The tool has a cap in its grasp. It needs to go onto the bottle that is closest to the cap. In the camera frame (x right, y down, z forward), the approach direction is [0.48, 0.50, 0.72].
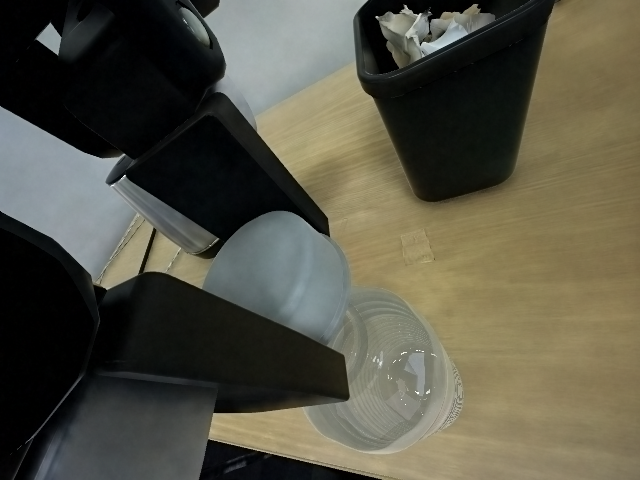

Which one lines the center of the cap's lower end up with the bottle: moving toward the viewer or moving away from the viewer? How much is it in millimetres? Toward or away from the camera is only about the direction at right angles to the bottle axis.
Away, 9 mm
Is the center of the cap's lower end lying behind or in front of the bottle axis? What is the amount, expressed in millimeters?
In front, 9 mm
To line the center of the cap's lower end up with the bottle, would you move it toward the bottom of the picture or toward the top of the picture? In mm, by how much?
Down, 7 mm
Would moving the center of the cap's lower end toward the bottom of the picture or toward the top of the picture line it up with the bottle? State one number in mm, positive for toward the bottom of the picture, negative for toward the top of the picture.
7
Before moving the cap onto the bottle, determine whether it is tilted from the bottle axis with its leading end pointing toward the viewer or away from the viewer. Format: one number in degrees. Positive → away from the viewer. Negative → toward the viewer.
-3
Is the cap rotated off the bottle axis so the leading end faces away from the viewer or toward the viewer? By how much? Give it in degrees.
Toward, 3 degrees
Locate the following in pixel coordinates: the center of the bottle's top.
[316, 338]
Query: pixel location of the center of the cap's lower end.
[289, 293]
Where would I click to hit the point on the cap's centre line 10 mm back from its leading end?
[256, 275]
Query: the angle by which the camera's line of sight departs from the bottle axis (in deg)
32 degrees
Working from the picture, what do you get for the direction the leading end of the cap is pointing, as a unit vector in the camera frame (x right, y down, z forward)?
[0.53, 0.49, 0.69]
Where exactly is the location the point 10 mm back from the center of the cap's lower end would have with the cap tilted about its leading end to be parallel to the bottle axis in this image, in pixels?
[258, 275]
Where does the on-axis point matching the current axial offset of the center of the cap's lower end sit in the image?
[249, 310]
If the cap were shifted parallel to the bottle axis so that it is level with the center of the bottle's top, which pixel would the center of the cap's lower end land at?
[347, 328]
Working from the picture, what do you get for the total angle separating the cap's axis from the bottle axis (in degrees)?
4 degrees
